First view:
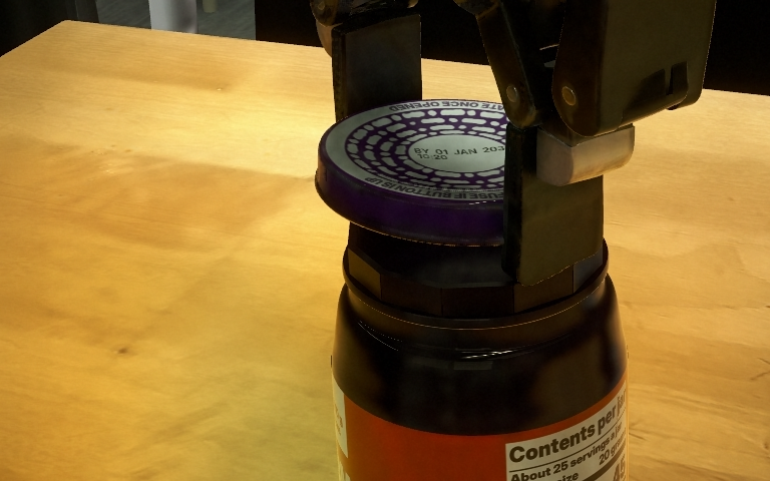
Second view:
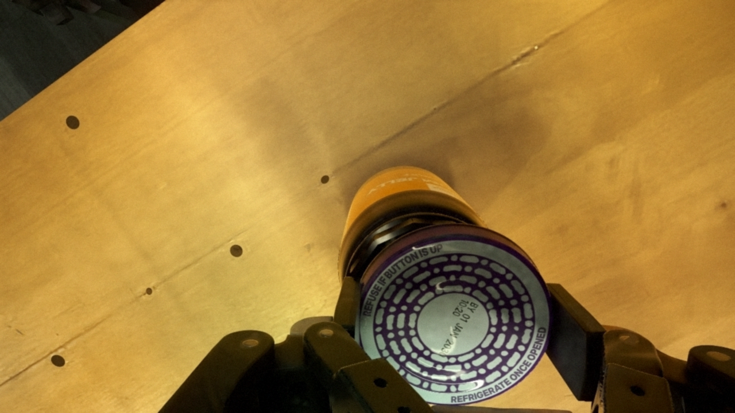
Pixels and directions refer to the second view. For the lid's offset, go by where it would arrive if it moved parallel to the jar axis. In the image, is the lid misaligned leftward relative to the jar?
No
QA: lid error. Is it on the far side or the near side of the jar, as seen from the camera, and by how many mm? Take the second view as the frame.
Far side, 3 mm
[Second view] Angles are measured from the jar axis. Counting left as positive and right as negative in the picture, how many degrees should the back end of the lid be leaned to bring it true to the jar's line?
-2.8°
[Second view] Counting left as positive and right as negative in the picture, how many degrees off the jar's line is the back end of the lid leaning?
2.8°
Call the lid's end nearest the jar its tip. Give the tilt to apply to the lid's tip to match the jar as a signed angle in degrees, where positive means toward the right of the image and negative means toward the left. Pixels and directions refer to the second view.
-2.8°
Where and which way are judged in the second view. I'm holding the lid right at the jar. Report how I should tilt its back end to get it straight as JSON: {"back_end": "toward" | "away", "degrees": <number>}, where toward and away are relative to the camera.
{"back_end": "toward", "degrees": 4.8}
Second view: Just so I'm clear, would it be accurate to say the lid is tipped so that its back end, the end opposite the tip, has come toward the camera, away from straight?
No
